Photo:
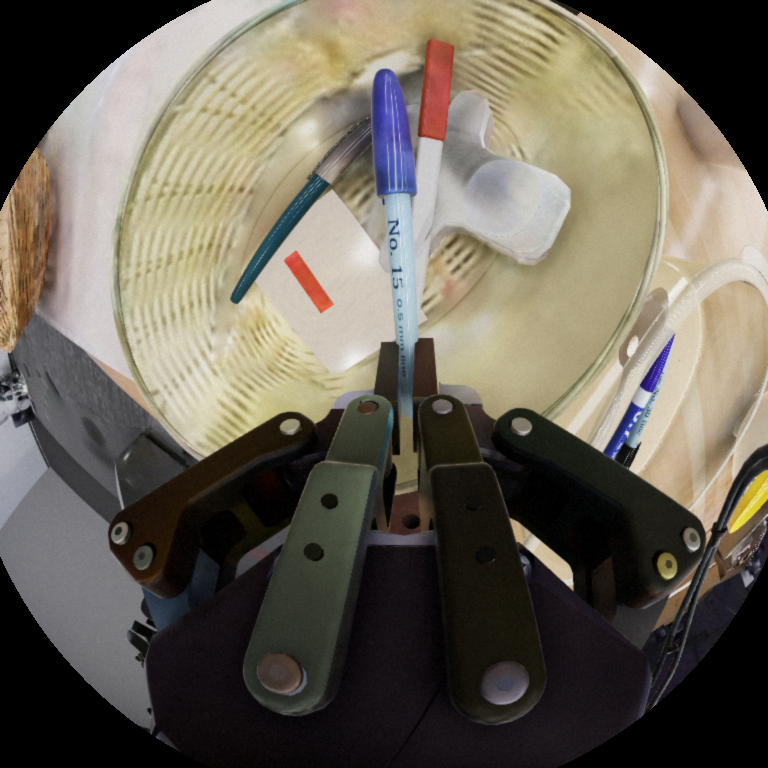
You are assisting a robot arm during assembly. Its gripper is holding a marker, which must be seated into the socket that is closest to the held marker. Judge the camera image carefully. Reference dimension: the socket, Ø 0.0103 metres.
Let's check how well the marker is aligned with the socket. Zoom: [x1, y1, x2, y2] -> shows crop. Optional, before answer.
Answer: [270, 280, 530, 540]
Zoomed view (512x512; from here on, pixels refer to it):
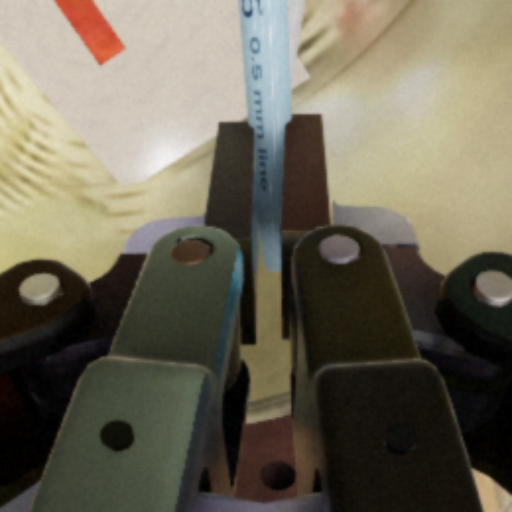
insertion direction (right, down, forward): [0.00, 0.86, 0.50]
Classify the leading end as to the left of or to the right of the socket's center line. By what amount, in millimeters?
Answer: 5.2 mm left
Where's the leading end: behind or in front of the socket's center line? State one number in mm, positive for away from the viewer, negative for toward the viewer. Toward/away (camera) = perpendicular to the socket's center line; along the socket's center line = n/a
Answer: 4.1
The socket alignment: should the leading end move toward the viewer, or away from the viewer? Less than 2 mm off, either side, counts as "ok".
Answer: toward
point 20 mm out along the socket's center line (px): (283, 435)
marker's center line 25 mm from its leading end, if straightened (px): (283, 159)
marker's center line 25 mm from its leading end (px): (272, 156)
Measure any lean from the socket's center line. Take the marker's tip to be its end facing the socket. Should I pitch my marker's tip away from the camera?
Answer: Yes.
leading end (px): (276, 267)
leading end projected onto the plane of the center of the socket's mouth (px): (261, 462)
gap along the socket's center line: 72.0 mm
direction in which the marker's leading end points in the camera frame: [0.07, 0.90, 0.44]
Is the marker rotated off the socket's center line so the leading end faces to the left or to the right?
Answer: right
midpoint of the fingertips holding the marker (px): (272, 168)
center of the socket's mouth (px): (278, 475)
